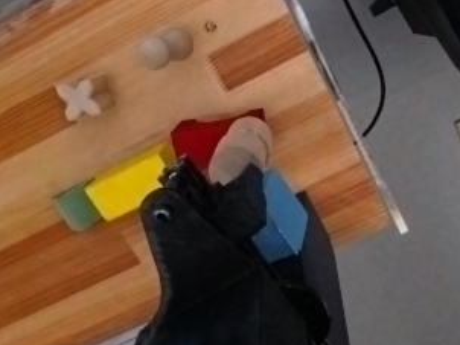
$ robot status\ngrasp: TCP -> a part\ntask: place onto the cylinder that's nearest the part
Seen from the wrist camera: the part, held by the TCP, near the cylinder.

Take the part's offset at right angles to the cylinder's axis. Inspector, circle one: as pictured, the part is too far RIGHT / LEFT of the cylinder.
Right
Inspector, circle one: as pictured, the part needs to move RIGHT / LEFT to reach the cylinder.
Left
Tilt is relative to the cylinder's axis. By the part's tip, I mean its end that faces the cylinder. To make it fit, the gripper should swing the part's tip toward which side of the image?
Left
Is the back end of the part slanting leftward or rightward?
It slants leftward.
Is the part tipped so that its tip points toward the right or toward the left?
Its tip points toward the right.
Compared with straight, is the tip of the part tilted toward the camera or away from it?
The tip is tilted 11° toward the camera.
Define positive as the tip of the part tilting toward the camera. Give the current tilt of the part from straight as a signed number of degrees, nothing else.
11
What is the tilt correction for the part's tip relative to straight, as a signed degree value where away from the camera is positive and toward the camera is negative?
+11°
